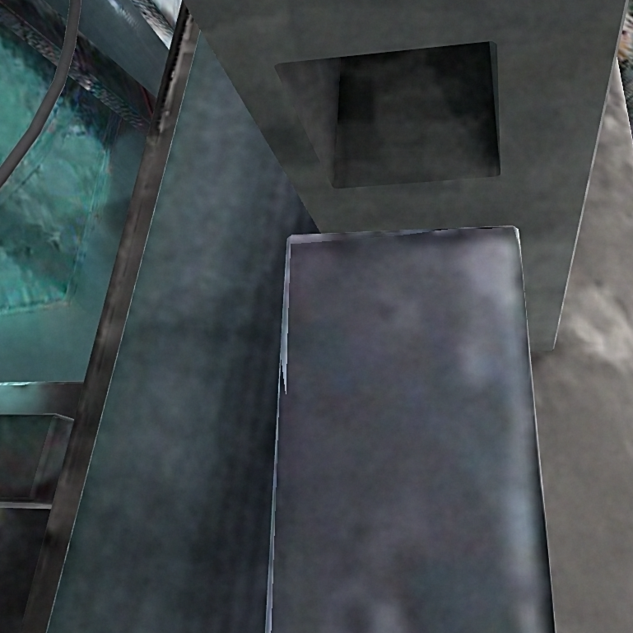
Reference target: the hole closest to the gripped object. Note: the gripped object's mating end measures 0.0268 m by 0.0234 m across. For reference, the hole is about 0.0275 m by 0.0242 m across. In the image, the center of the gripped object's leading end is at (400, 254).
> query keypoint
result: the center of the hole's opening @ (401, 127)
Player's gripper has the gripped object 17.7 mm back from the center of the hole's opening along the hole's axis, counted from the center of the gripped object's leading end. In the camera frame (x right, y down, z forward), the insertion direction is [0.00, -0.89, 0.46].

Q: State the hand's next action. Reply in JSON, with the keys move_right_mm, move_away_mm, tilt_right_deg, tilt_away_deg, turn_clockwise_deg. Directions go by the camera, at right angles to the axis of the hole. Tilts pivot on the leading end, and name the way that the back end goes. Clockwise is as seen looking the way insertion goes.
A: {"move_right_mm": 0.1, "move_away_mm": 0.7, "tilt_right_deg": -1, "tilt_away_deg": -13, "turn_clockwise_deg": -10}

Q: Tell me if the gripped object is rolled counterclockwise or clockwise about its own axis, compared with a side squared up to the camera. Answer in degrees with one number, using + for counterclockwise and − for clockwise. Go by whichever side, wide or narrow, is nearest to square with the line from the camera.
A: -1.3
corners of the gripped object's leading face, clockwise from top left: (285, 226), (520, 224), (479, 274), (316, 275)
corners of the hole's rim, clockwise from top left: (272, 63), (497, 40), (500, 176), (333, 189)
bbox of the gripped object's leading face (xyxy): [285, 224, 520, 275]
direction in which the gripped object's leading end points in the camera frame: [-0.02, -0.97, 0.25]
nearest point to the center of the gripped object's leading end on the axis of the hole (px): (401, 257)
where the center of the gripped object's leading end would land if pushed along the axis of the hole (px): (400, 124)
